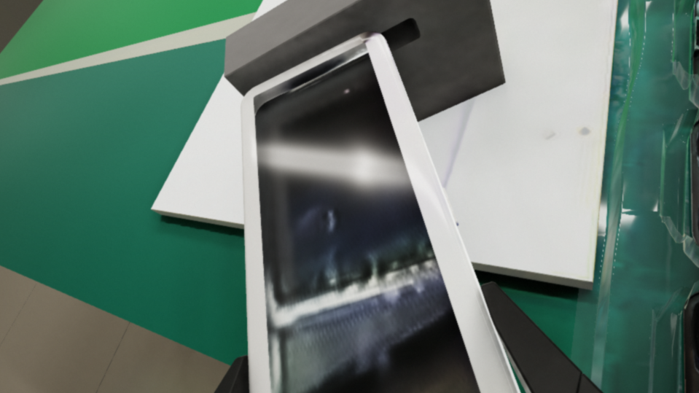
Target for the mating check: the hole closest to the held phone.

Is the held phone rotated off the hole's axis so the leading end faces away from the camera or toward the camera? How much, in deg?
1° toward

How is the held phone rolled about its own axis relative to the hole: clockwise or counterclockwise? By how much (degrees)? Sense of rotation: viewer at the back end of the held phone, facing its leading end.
3° clockwise

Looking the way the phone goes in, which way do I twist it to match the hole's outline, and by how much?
Counterclockwise, 3°

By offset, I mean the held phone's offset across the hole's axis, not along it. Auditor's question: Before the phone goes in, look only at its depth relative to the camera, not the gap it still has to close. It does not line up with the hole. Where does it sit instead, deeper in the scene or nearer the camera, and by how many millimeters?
Nearer the camera, 4.0 mm

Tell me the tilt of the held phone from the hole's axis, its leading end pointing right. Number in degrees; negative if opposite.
-1

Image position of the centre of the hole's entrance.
(345, 64)

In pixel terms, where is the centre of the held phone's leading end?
(310, 68)

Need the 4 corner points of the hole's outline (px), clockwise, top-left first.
(274, 90), (413, 15), (421, 36), (287, 105)

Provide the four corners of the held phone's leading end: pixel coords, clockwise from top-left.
(247, 88), (368, 27), (377, 46), (259, 103)

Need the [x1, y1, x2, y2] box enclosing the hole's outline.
[274, 15, 421, 105]

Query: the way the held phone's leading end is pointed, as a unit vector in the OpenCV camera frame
[-0.16, -0.81, 0.56]

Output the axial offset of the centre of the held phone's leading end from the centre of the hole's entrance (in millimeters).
2.7

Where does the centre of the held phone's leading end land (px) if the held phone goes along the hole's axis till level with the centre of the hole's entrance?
(310, 64)

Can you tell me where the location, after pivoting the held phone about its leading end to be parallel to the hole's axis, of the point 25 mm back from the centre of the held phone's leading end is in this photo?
(315, 101)
